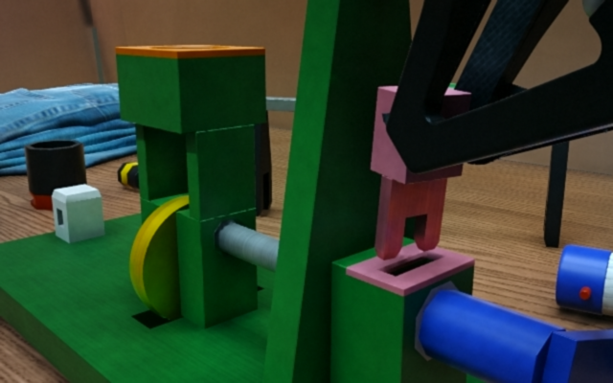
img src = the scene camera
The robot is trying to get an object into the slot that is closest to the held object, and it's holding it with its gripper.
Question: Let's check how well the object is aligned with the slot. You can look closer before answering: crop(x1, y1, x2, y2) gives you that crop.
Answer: crop(310, 140, 490, 320)
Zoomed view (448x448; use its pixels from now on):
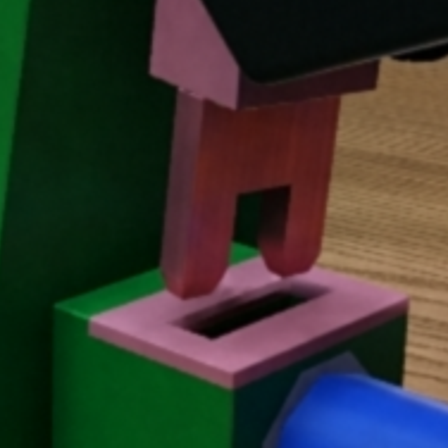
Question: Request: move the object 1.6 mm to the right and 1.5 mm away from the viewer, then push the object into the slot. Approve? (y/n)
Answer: No. Swing the object's rear end 4° to the left and 3° away from the viewer, pivoting on its leading end. Roll it 10° anticlockwise, as seen from its rear end. Then make that move, and guide it straight in.
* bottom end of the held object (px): x=239, y=282
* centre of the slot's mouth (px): x=253, y=306
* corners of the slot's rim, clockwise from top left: x=172, y=322, x=290, y=277, x=329, y=290, x=212, y=337
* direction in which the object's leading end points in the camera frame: [-0.06, 0.95, 0.31]
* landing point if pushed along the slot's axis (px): x=238, y=309
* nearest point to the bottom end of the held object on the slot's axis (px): x=254, y=279
